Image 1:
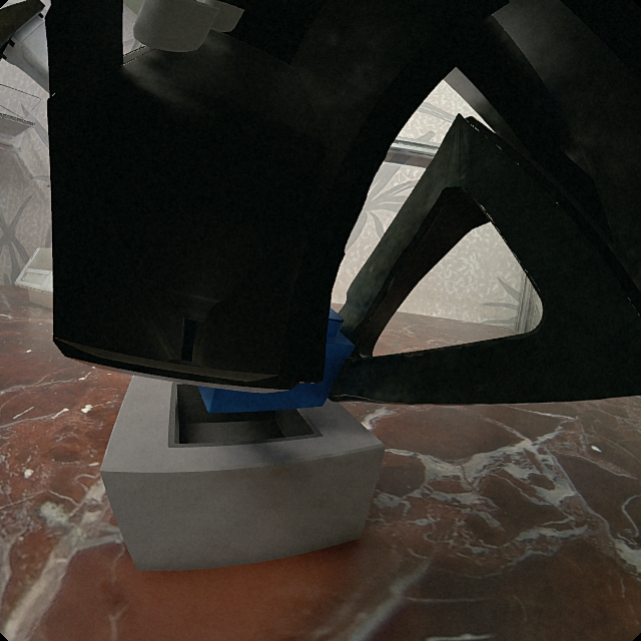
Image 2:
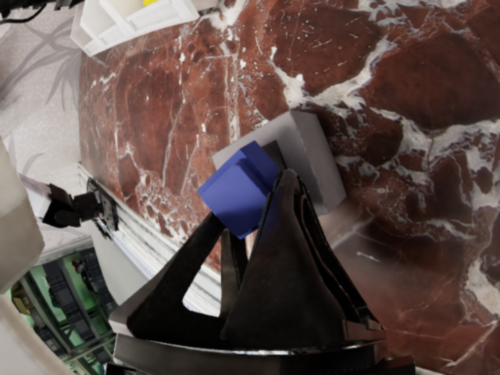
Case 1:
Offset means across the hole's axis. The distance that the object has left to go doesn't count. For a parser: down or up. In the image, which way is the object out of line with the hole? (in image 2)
up
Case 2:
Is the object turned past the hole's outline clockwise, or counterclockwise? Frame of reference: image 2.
counterclockwise
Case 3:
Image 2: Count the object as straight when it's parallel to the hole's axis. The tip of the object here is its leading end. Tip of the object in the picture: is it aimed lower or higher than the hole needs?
higher
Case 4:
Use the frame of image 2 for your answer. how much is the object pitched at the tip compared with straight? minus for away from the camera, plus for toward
-14°
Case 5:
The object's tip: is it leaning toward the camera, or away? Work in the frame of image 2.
away
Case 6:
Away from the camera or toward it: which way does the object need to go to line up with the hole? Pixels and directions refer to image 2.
away
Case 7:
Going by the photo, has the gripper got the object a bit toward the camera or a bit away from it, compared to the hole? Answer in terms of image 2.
A bit toward the camera, 2.8 mm.
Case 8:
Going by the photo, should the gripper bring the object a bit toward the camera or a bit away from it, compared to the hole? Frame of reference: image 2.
A bit away from the camera, 2.8 mm.
